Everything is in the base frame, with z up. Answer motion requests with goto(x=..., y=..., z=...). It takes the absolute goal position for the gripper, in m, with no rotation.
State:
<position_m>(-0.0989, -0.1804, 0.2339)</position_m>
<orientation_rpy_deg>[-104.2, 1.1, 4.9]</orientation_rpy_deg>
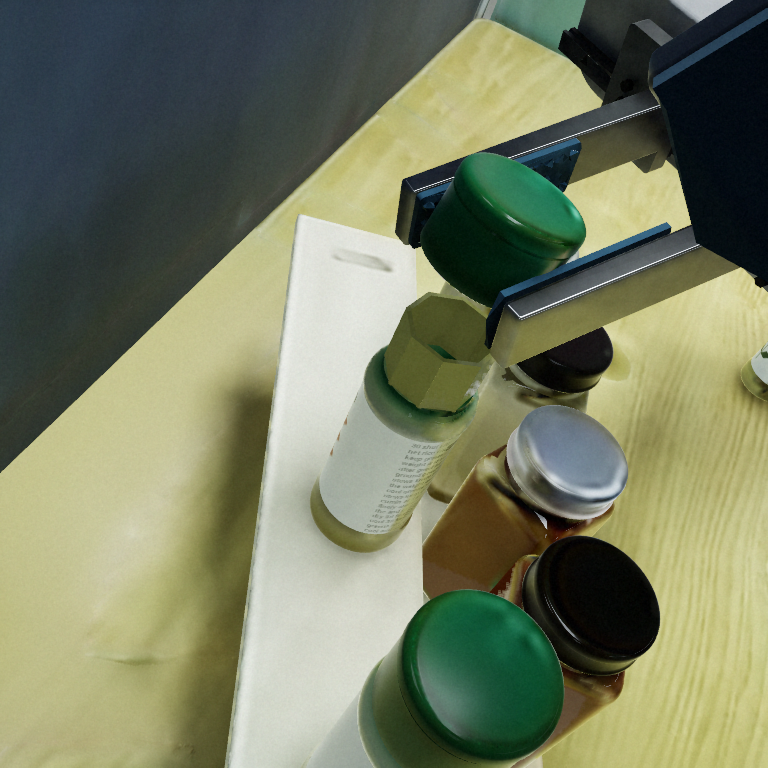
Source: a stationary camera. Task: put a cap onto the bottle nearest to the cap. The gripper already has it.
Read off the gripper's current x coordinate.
-0.0989 m

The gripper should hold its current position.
goto(x=-0.0989, y=-0.1804, z=0.2339)

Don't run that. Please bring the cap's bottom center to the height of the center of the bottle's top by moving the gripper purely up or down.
goto(x=-0.0989, y=-0.1804, z=0.2095)
